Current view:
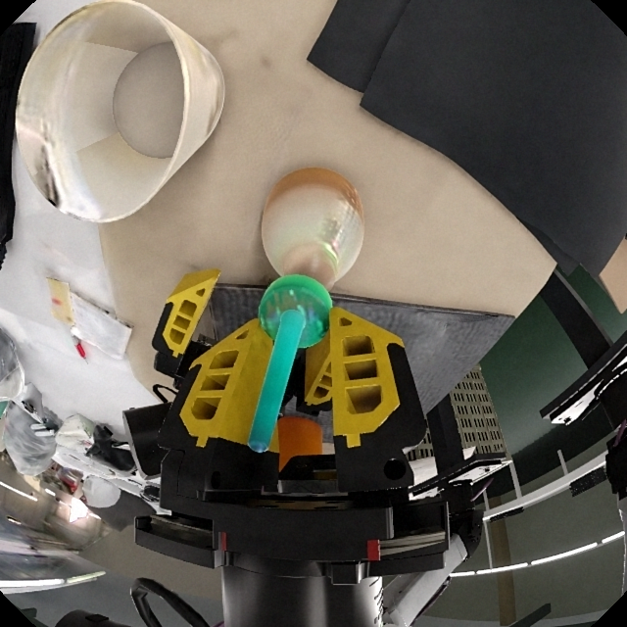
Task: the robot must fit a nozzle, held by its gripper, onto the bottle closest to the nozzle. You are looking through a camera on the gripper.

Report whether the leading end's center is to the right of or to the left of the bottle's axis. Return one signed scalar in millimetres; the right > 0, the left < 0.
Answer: -4.6

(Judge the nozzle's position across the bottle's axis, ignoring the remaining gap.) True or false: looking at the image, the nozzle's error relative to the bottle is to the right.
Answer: False

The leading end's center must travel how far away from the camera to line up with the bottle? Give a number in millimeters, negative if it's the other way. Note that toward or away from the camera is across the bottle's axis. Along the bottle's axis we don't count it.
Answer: -6.6

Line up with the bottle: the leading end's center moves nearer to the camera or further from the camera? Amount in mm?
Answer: nearer, 6.6 mm

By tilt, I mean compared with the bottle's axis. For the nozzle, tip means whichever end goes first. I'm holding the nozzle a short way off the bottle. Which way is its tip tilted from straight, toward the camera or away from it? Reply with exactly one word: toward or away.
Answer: away

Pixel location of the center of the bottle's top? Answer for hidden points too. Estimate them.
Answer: [309, 278]

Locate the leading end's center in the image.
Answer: [297, 306]

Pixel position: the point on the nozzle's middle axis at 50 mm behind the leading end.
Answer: [273, 382]

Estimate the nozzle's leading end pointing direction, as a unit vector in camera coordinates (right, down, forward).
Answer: [0.11, -0.50, 0.86]

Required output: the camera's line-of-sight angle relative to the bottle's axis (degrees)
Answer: 35.7 deg

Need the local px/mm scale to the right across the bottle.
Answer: 2.1

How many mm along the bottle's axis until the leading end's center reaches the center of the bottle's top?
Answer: 12.8 mm

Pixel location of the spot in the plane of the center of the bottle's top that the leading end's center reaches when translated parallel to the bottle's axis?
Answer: [299, 288]

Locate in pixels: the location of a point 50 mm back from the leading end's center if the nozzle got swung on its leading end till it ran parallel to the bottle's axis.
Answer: [288, 403]

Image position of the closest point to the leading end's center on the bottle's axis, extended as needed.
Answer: [308, 295]
